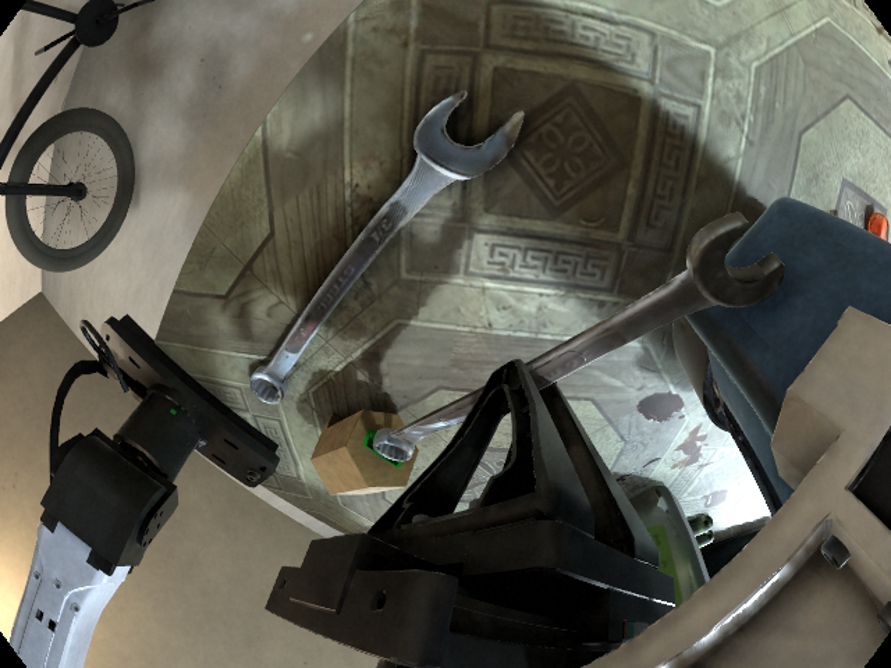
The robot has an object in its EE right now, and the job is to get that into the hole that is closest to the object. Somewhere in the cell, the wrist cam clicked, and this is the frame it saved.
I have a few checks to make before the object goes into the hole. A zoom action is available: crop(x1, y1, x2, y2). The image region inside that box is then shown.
crop(330, 360, 500, 530)
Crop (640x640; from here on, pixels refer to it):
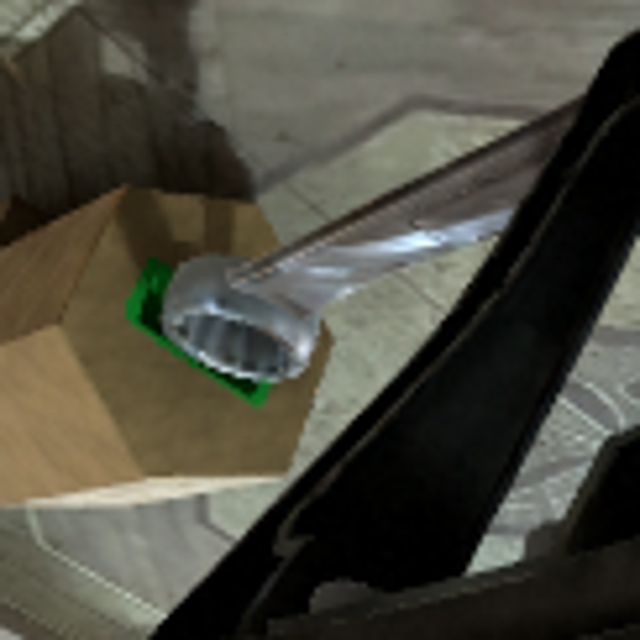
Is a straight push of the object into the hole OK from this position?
Not yet. Tilt the object's back end 3° away from the camera, pivoting on its leading end. Twist it 4° clockwise, as seen from its back end. Move the object 0.0034 m away from the camera. Then guide it straight in.
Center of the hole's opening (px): (206, 333)
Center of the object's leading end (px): (201, 334)
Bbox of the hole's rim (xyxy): [135, 266, 273, 399]
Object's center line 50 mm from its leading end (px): (394, 253)
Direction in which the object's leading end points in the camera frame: [-0.63, 0.44, 0.64]
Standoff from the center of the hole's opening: 0.0034 m
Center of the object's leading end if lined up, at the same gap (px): (218, 329)
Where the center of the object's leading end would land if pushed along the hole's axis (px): (189, 338)
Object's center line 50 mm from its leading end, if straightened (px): (413, 258)
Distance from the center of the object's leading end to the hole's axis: 0.0034 m
